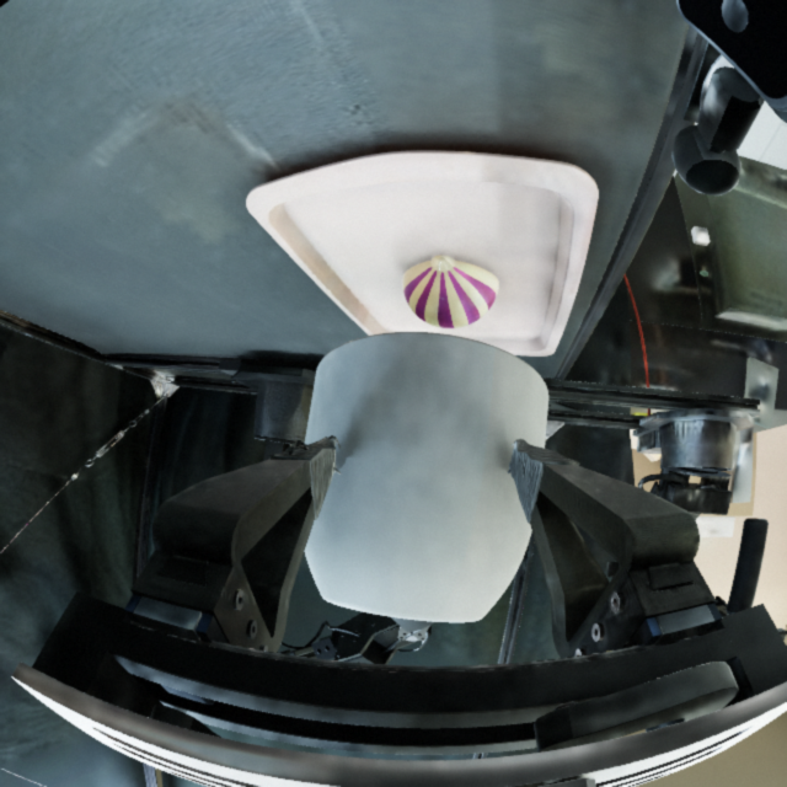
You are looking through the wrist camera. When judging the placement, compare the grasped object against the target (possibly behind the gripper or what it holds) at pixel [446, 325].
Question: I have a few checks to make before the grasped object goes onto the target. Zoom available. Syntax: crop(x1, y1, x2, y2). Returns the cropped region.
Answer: crop(300, 280, 630, 610)
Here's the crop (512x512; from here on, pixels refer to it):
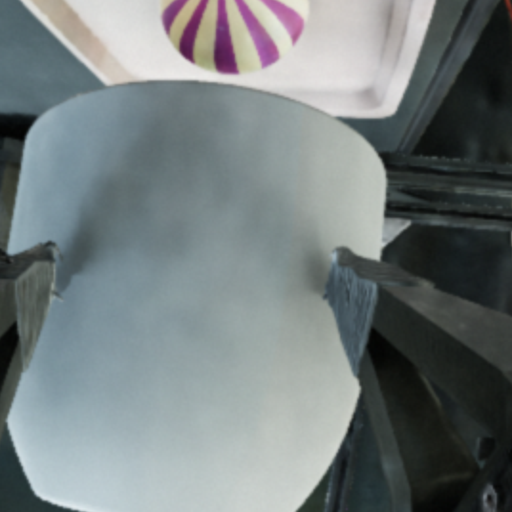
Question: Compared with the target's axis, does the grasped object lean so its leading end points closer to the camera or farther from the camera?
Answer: Farther
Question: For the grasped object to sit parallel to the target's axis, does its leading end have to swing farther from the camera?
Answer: No
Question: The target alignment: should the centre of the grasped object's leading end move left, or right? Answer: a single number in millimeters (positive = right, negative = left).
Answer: 4
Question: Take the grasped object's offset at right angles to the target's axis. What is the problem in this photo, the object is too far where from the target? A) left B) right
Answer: A
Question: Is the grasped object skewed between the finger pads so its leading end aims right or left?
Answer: Right
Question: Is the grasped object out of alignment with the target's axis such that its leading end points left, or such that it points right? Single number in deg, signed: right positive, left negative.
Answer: 0
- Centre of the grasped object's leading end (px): [203, 179]
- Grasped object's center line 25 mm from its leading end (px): [195, 247]
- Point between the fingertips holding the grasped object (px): [194, 262]
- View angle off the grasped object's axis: 64 degrees
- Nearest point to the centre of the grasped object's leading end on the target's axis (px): [215, 181]
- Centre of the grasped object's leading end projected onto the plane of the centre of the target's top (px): [216, 68]
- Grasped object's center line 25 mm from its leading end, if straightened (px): [195, 251]
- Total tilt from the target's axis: 15 degrees
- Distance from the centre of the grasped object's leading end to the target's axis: 4 mm
